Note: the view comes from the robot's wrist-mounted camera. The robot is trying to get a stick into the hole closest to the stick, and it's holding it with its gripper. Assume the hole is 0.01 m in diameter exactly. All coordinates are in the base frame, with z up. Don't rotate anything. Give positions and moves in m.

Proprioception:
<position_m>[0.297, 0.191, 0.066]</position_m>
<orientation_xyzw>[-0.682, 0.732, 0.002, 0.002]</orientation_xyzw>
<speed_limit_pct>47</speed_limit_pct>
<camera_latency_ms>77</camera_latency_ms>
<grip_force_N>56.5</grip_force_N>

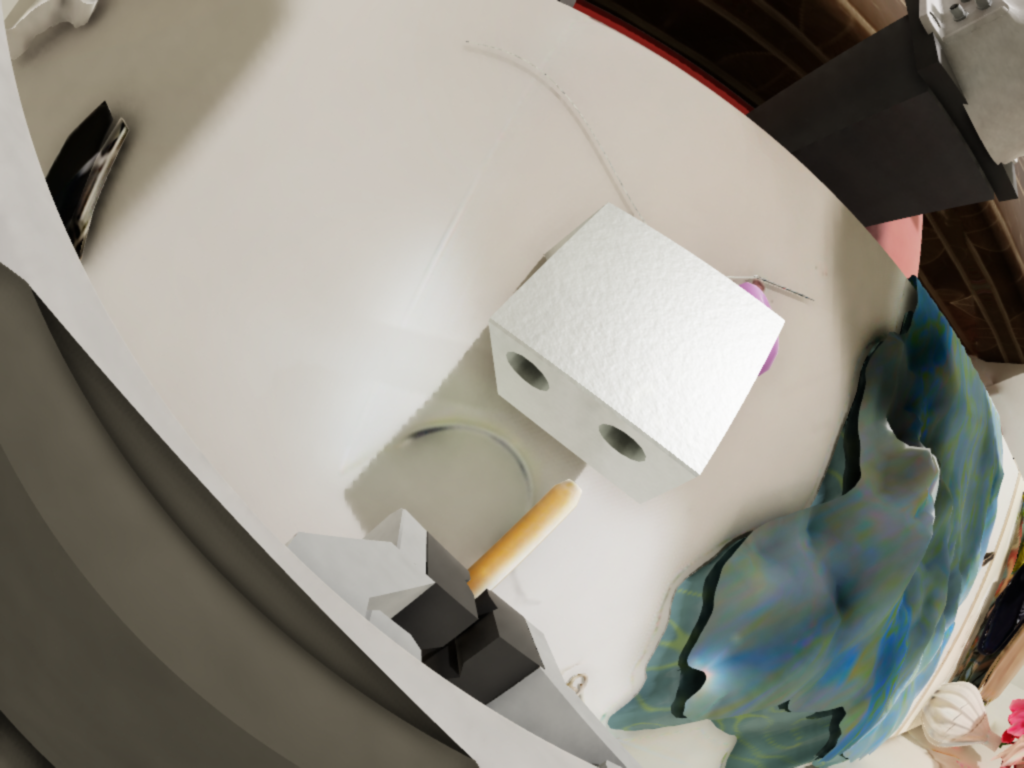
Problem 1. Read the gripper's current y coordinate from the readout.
0.191 m
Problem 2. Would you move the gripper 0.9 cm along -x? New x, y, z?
[0.288, 0.191, 0.066]
